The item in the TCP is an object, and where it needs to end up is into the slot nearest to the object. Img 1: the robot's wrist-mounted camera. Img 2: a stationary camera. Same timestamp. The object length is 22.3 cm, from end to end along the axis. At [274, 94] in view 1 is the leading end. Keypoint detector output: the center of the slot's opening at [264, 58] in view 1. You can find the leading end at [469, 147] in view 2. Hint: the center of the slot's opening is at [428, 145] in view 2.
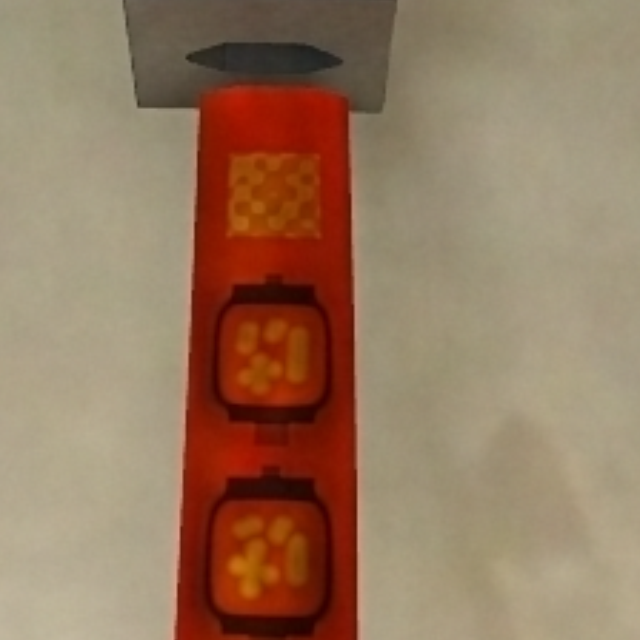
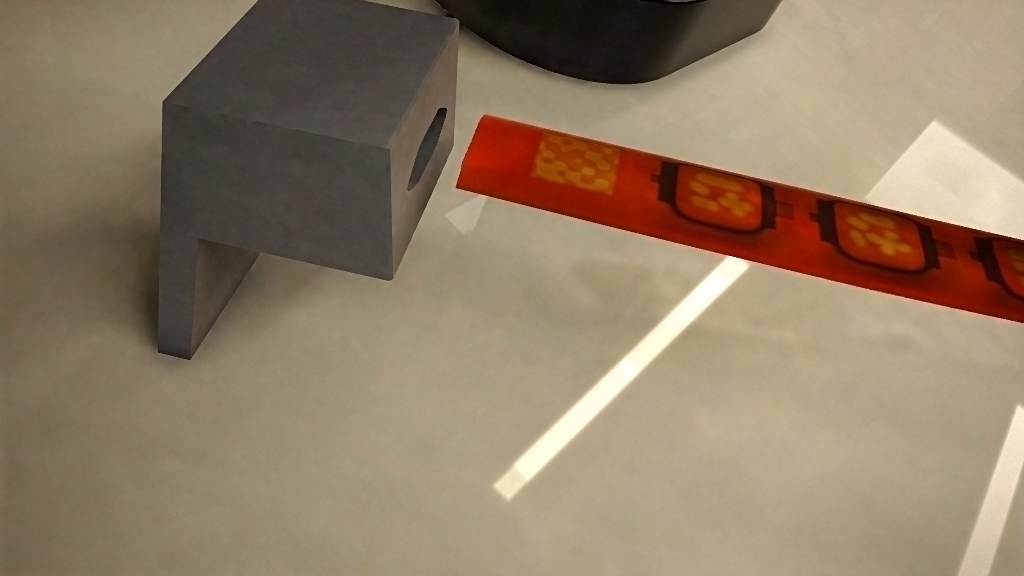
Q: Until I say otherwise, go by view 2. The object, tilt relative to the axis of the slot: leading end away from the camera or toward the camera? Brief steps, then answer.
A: If it were straight, the object would be seen about 80° from end-on
It's seen about 83° from end-on
Its tail end leans 83 - 80 = 3° away from the camera, so its leading end points toward the camera
=> toward

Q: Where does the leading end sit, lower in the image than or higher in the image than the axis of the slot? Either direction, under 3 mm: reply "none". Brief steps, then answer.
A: Leading end at [469, 147], slot at [428, 145]
Gap along the axis ≈ 7.0 mm
Pushed straight in, it lands at [431, 139]
Its miss has a component of 6.9 px up in the image
Scale that way ≈ 5.82 px/mm
Offset = 6.9 / 5.82 = 1.2 mm
=> none
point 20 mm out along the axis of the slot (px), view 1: [260, 167]
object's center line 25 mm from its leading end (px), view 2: [609, 180]
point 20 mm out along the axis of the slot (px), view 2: [541, 169]
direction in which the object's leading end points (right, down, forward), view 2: [-0.97, -0.24, 0.03]
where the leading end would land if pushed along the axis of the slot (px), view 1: [275, 57]

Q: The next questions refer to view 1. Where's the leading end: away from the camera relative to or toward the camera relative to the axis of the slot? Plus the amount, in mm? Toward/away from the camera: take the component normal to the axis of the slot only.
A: toward, 0.3 mm
